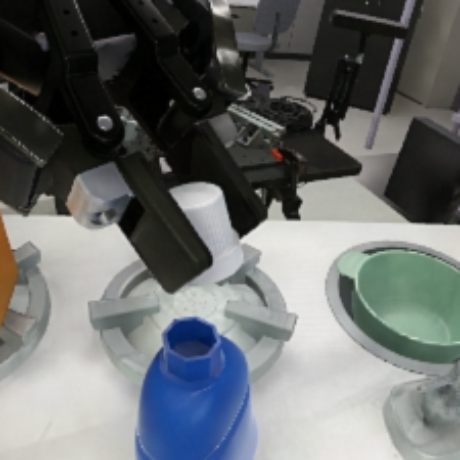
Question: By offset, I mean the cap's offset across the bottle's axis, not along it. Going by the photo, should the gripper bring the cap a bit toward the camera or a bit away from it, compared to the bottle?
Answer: A bit toward the camera, 11.2 mm.
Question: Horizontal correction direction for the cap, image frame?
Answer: left
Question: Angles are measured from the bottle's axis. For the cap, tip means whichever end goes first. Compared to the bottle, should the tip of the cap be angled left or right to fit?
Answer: Left.
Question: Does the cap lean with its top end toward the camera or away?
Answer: away
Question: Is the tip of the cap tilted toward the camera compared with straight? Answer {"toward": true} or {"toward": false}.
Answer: {"toward": true}
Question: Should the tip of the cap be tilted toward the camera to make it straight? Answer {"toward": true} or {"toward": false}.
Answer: {"toward": false}
